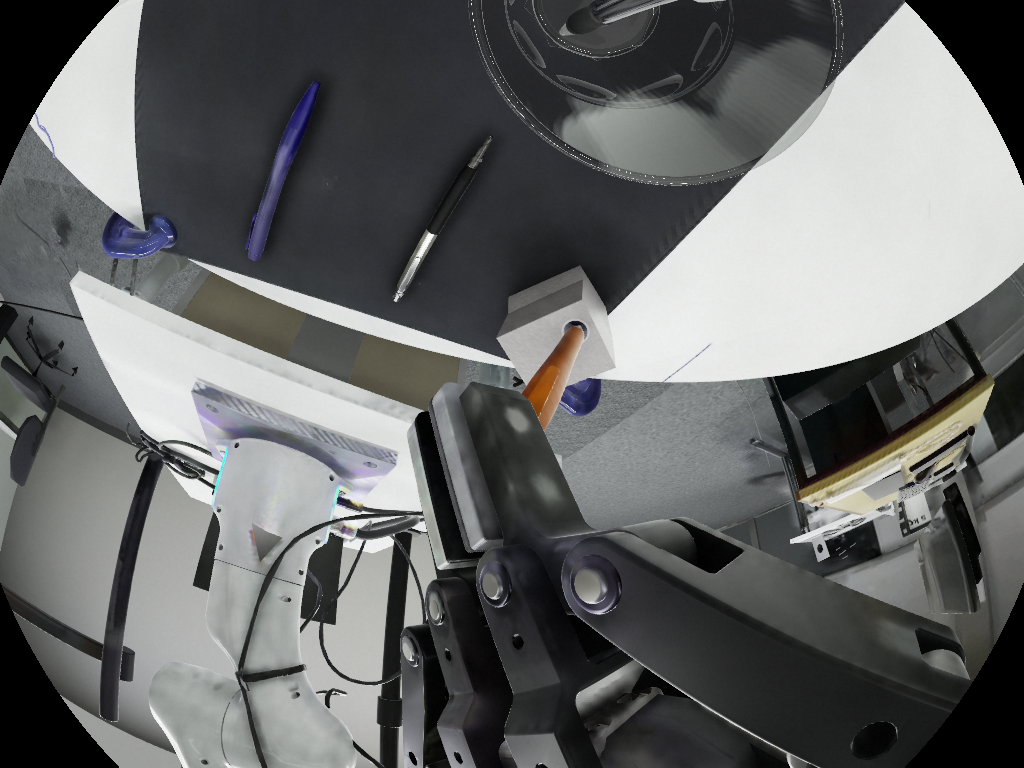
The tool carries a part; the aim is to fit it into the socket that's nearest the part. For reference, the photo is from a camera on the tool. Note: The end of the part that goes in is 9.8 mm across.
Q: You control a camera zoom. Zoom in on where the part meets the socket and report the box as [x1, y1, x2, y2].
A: [540, 260, 640, 360]
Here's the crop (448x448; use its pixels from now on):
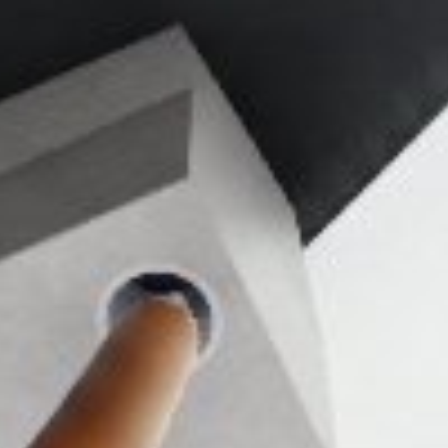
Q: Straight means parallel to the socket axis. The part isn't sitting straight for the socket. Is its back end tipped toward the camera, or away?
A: Toward
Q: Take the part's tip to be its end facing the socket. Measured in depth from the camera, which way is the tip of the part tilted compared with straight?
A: Away from the camera
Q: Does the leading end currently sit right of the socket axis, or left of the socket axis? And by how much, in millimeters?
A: 2 mm right
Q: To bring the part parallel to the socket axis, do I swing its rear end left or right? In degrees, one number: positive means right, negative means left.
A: 7
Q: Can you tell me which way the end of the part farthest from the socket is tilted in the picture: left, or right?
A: Left
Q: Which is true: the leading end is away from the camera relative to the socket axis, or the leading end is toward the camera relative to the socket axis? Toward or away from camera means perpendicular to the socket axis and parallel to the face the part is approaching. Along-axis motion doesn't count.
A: Toward
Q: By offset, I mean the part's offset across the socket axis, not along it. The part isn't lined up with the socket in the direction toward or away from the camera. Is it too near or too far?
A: Too near
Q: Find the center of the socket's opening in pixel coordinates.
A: (159, 321)
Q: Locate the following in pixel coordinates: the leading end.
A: (176, 302)
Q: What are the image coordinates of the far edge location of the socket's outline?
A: (155, 370)
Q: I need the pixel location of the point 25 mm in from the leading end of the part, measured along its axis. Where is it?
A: (146, 357)
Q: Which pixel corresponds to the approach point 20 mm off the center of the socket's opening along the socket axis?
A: (153, 395)
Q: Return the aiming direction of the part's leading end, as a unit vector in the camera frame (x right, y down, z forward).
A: [0.30, -0.38, 0.88]
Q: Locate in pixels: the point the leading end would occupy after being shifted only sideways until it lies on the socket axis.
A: (158, 329)
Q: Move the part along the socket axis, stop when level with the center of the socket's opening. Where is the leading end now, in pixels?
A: (176, 295)
